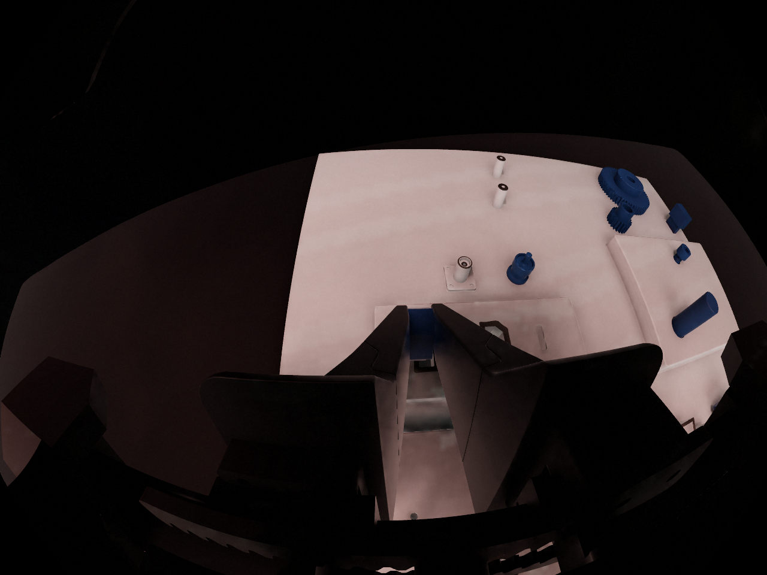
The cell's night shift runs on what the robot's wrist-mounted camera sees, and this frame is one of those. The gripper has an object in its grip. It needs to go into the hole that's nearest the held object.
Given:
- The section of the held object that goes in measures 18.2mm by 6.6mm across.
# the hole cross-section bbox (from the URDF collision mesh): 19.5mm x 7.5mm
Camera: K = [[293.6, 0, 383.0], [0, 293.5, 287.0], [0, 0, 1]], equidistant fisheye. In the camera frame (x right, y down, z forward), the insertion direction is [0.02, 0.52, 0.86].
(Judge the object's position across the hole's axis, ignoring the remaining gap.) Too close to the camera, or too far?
Too close.

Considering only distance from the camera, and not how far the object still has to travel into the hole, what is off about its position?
It is too close to the camera

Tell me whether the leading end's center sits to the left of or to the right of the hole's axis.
left

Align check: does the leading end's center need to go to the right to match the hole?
yes

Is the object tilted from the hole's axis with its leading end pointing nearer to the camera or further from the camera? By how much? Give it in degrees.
7° further

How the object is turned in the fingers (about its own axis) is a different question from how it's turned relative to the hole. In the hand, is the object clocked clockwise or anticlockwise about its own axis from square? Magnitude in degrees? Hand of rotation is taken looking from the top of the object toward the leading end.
1° clockwise
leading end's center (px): (417, 339)
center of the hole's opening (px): (425, 347)
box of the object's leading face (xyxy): [408, 319, 425, 360]
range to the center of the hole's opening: 14.5 cm
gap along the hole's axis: 16.9 mm
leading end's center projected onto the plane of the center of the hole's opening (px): (414, 352)
